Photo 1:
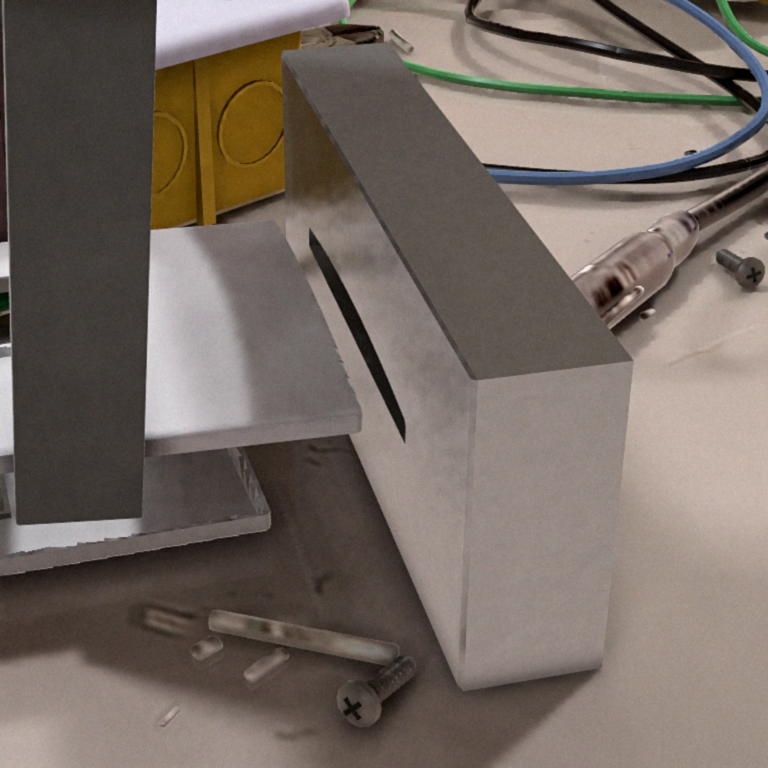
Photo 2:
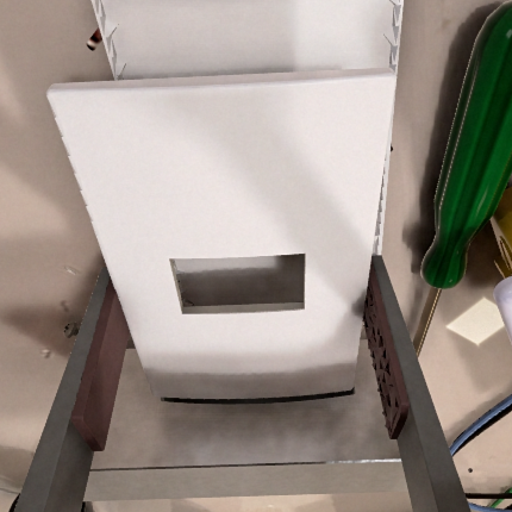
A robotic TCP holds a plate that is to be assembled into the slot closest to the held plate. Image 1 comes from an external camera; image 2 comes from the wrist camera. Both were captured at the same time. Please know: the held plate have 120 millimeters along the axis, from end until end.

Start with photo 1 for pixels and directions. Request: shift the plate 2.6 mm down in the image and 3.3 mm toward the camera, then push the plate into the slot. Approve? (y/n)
No. That move goes the wrong way. Move the plate 2.6 mm down in the image and 3.3 mm away from the camera. Then guide it straight in.
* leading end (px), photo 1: [315, 308]
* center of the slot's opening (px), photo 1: [352, 317]
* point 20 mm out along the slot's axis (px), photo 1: [251, 329]
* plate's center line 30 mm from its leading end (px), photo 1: [159, 323]
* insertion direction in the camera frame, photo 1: [0.97, -0.12, 0.22]
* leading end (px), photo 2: [252, 392]
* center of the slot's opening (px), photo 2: [257, 395]
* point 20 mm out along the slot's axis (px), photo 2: [254, 365]
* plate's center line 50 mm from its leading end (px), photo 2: [242, 302]
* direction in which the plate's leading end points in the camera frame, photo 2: [0.04, 0.73, 0.68]
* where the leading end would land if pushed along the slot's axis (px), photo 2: [253, 403]
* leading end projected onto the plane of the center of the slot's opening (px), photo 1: [353, 304]
